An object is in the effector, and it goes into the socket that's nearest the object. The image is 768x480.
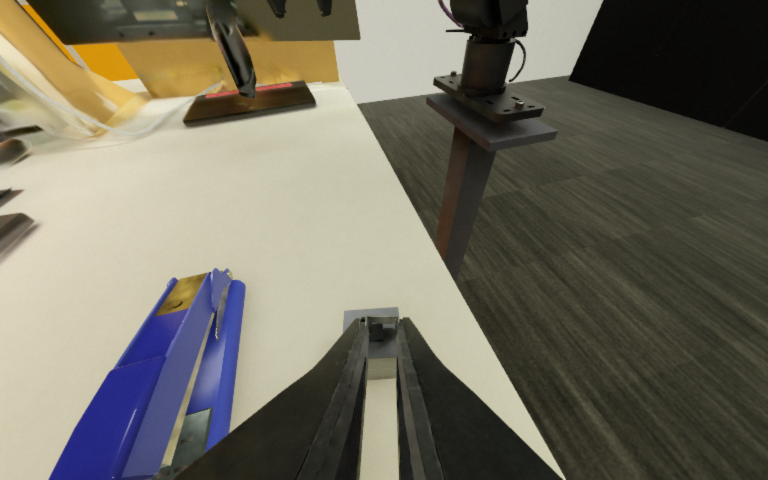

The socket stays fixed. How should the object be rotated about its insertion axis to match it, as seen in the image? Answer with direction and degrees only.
counterclockwise 5.8 degrees

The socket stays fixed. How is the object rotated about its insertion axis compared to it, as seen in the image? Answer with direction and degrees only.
clockwise 5.8 degrees

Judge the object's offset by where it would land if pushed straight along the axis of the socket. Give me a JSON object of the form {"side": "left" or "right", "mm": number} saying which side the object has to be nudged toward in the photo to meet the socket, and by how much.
{"side": "left", "mm": 8.3}

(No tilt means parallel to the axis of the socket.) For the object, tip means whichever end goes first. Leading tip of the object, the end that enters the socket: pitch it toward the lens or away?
Toward the lens
